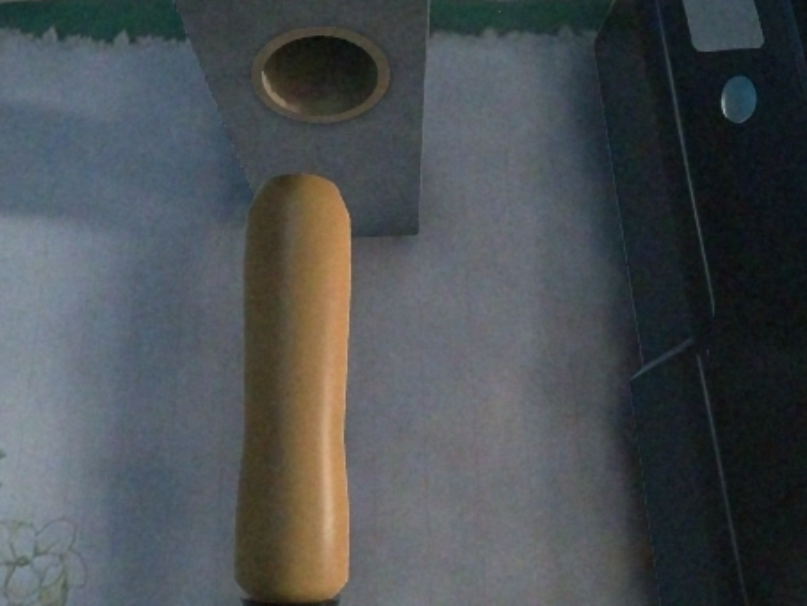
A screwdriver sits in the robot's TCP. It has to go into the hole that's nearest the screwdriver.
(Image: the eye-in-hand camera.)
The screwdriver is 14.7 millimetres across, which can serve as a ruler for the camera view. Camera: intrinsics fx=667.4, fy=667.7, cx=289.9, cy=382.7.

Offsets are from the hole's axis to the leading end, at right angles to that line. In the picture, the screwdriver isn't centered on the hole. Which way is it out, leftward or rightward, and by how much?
Leftward, 2.6 mm
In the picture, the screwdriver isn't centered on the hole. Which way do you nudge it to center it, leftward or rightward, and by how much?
Rightward, 2.6 mm
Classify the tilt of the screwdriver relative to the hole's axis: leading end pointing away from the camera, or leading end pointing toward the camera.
Toward
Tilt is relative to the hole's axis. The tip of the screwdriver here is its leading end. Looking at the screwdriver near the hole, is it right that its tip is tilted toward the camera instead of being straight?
Yes
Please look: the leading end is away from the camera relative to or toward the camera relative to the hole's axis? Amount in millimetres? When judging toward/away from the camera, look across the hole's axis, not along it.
Away, 6.3 mm
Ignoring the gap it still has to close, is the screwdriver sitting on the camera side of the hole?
No
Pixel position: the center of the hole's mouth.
(320, 79)
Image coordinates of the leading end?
(298, 185)
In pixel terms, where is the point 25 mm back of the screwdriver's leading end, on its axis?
(294, 361)
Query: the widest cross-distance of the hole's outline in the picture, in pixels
116 px
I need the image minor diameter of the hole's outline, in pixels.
80 px
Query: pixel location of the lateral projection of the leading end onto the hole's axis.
(318, 160)
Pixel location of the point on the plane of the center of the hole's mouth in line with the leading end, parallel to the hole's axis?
(300, 109)
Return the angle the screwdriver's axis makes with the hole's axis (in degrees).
6 degrees
